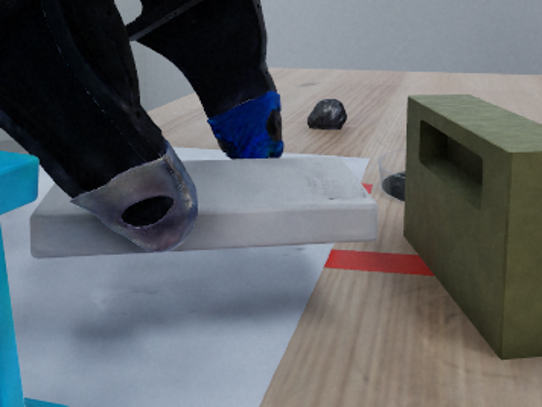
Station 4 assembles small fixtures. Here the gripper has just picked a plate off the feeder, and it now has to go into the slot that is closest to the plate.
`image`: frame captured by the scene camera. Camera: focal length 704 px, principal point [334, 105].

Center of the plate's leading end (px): [358, 194]
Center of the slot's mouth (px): [446, 159]
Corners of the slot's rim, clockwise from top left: [420, 118], [483, 157], [480, 212], [418, 161]
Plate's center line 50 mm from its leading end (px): [213, 199]
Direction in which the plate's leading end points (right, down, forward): [0.98, -0.01, 0.18]
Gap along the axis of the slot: 32.2 mm
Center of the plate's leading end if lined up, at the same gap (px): [358, 162]
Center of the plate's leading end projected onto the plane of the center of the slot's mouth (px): [447, 190]
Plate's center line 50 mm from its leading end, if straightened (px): [213, 199]
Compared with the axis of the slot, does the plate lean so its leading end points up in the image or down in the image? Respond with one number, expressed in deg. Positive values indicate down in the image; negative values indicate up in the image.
0
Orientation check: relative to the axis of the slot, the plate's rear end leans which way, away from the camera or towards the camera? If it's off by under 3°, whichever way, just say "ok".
ok
